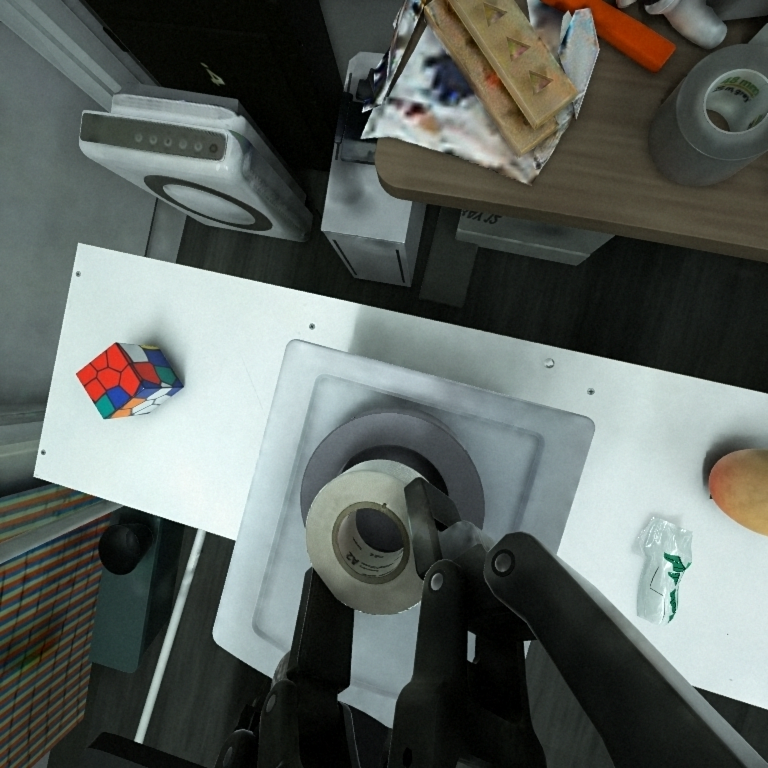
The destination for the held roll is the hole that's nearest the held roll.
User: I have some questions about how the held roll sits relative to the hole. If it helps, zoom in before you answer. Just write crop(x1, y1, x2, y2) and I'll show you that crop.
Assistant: crop(310, 370, 560, 620)
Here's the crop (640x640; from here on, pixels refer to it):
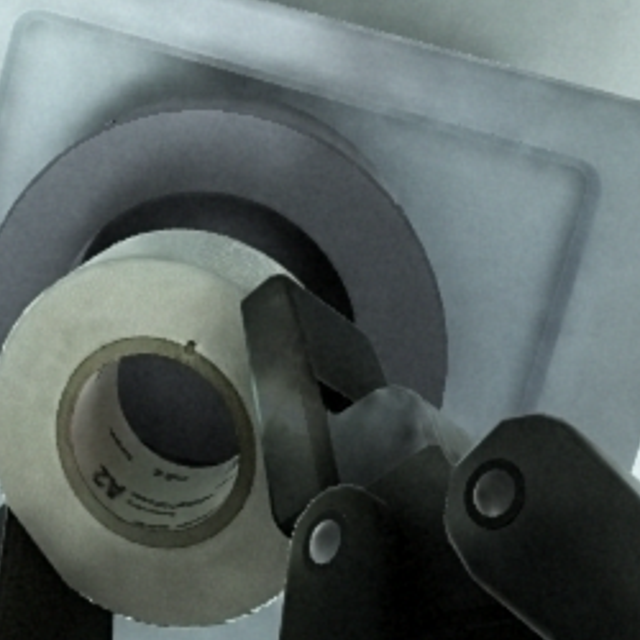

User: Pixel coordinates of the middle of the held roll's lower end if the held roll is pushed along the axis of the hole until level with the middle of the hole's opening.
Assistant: (201,348)

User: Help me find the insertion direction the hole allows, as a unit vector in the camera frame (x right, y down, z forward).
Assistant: [0.13, -0.02, 0.99]

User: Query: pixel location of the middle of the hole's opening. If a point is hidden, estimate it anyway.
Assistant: (202,343)

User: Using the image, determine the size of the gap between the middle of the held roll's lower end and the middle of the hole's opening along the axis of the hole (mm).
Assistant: 19 mm

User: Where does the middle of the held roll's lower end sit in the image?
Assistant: (189,389)

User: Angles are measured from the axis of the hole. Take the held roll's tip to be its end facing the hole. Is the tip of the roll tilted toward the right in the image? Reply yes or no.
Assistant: yes

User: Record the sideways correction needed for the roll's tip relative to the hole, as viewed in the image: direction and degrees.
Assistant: Left, 8°

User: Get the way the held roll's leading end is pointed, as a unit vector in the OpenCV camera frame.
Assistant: [0.27, 0.00, 0.96]
